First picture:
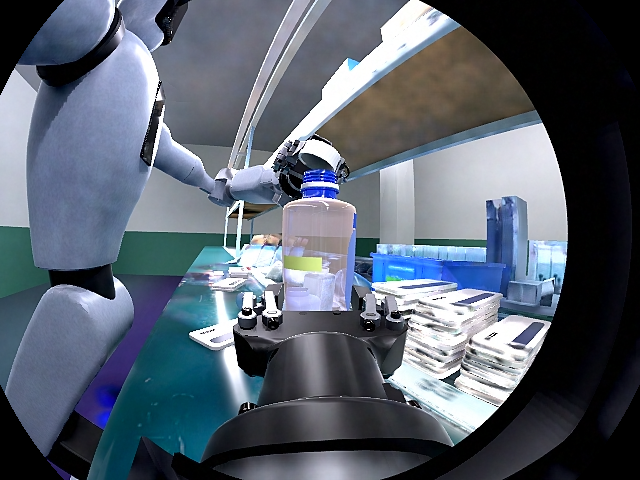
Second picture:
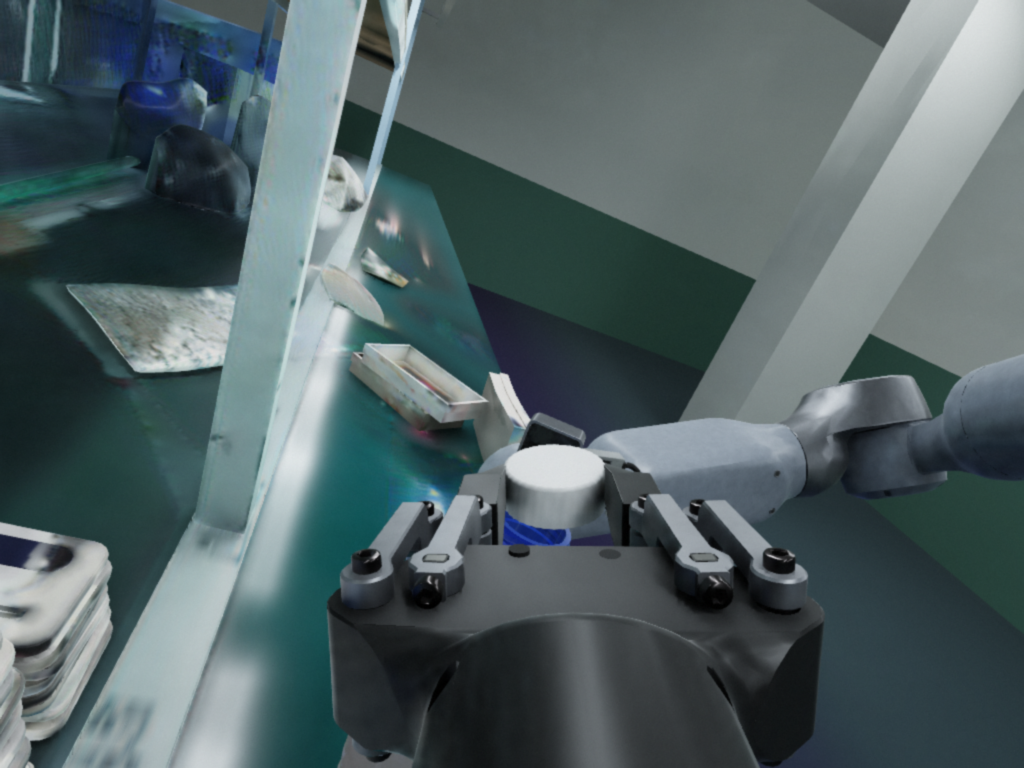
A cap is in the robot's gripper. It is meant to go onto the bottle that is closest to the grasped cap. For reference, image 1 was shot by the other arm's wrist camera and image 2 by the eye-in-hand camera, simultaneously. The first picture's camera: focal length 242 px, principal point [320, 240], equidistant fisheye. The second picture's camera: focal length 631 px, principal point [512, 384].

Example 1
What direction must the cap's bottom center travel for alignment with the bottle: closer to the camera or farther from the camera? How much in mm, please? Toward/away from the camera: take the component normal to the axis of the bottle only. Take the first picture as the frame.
Farther, 4.3 mm
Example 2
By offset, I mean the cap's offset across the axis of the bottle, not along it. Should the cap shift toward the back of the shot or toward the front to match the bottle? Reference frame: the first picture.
Toward the back
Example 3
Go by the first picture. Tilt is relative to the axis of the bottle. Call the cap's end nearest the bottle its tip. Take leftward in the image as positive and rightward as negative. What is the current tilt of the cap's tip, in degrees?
23.2°
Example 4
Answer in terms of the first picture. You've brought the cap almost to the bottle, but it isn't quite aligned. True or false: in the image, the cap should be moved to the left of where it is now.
False
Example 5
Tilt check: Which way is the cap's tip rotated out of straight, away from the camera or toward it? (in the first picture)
The tip is rotated 5.6° toward the camera.
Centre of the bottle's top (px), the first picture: [320, 173]
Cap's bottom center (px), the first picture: [316, 163]
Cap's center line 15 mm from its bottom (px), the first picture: [322, 150]
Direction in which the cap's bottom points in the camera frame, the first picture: [-0.42, 0.90, -0.09]
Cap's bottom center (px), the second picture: [554, 502]
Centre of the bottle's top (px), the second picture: [533, 520]
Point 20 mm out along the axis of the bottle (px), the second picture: [556, 475]
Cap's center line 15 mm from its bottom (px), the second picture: [554, 465]
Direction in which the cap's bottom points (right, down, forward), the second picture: [0.02, 0.95, 0.32]
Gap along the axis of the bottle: 8.1 mm
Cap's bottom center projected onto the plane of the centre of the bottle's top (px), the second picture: [545, 520]
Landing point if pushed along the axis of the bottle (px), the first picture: [315, 172]
